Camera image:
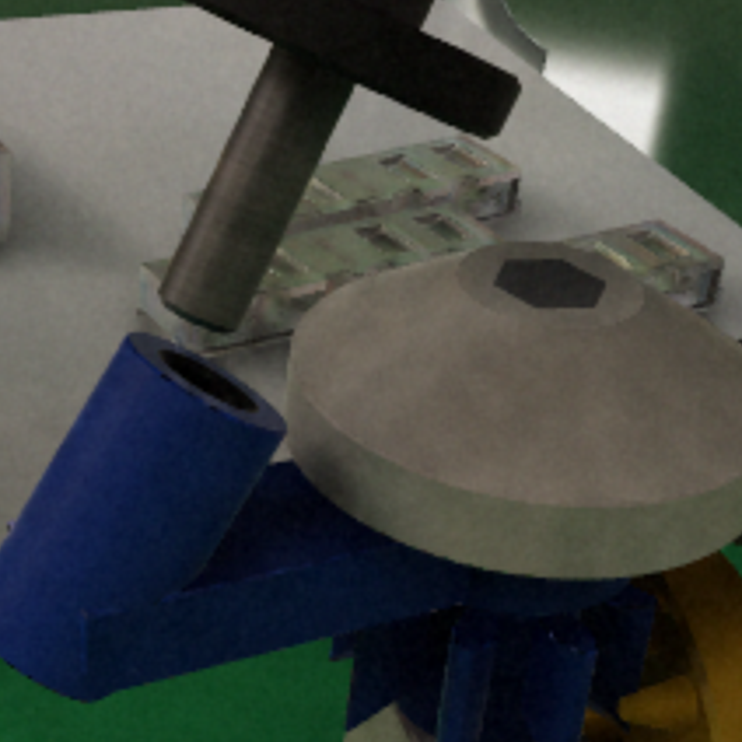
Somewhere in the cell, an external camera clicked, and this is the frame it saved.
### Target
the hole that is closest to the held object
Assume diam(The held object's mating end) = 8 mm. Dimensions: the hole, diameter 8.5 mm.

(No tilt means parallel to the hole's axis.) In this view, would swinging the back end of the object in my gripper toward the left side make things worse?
Yes

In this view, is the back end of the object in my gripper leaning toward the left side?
Yes

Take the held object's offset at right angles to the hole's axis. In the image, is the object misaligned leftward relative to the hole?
Yes

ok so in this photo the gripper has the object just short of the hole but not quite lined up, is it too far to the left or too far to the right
too far to the left

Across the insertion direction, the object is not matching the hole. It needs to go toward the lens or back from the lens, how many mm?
Back from the lens, 3.2 mm.

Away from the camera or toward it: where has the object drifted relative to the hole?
Toward it
